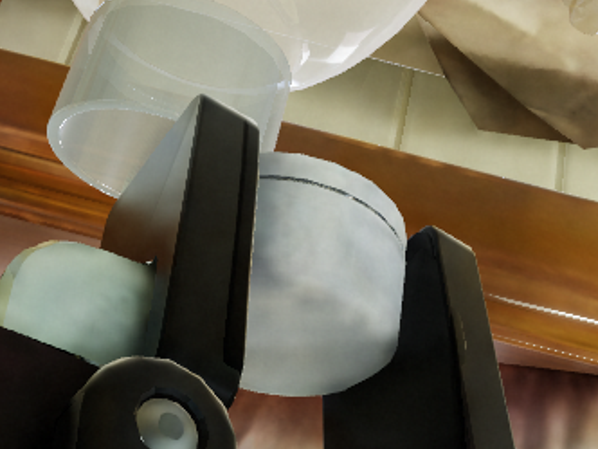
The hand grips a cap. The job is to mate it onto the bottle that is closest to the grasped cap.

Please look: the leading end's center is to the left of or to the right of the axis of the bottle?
right

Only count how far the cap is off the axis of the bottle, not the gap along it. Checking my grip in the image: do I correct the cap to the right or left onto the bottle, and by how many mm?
Left, 17.1 mm

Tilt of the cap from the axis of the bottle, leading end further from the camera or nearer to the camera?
further

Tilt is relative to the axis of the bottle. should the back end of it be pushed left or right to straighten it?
left

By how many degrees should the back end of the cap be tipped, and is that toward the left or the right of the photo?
2°, toward the left.

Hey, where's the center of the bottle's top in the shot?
(154, 166)

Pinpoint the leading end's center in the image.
(291, 226)

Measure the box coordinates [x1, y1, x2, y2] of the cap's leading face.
[177, 150, 405, 290]

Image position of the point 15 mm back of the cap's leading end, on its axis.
(272, 339)

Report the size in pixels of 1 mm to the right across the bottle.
8.6

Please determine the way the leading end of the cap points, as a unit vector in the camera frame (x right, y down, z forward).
[0.12, -0.75, 0.65]

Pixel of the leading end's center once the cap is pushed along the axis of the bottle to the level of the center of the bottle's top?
(297, 200)

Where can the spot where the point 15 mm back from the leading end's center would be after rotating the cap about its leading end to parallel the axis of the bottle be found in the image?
(261, 348)

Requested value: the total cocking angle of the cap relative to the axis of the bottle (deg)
11°
